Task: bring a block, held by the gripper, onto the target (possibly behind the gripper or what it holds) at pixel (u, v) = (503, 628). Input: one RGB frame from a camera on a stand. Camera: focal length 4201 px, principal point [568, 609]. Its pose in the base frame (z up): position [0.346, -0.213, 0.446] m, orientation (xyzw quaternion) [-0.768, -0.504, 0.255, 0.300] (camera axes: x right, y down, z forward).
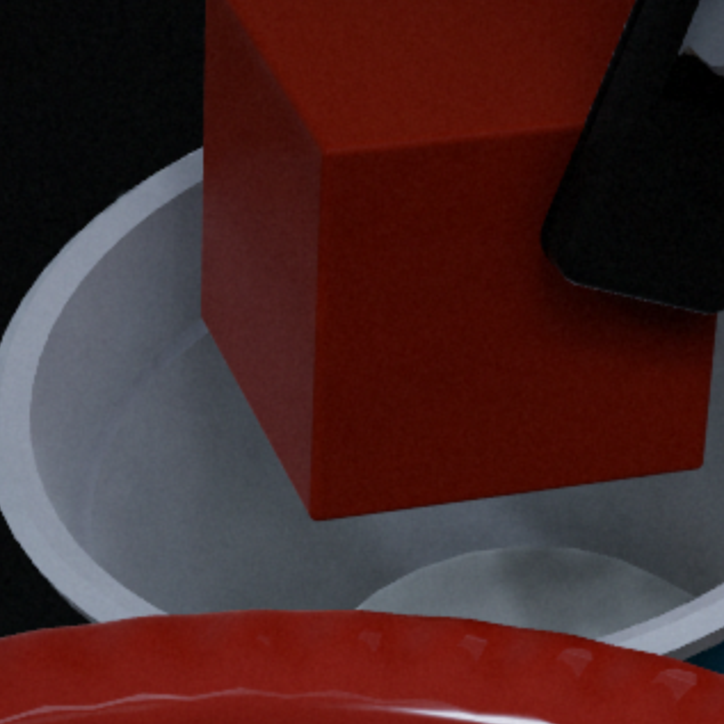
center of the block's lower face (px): [446, 393]
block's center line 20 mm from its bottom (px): [455, 232]
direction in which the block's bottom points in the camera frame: [-0.06, 0.83, 0.56]
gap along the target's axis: 31 mm
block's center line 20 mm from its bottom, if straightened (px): [425, 250]
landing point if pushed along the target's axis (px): [476, 601]
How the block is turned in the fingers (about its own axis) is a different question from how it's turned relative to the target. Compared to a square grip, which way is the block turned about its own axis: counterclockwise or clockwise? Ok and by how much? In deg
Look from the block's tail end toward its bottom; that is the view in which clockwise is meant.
0.7° clockwise
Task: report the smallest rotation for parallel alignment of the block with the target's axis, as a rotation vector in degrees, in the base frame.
[12, 6, 0]
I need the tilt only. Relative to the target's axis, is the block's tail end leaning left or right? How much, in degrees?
9.7° right
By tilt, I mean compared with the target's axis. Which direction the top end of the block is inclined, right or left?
It is inclined to the right.
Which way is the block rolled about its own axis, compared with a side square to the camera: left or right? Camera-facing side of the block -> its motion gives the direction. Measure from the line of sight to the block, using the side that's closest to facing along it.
right
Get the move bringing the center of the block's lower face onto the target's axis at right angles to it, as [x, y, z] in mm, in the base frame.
[5.5, 1.3, 0.0]
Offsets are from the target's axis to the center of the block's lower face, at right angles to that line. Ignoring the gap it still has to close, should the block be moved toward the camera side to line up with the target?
Yes
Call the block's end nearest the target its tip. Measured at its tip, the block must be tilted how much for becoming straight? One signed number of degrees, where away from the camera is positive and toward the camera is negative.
+8.9°
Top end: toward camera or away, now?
away
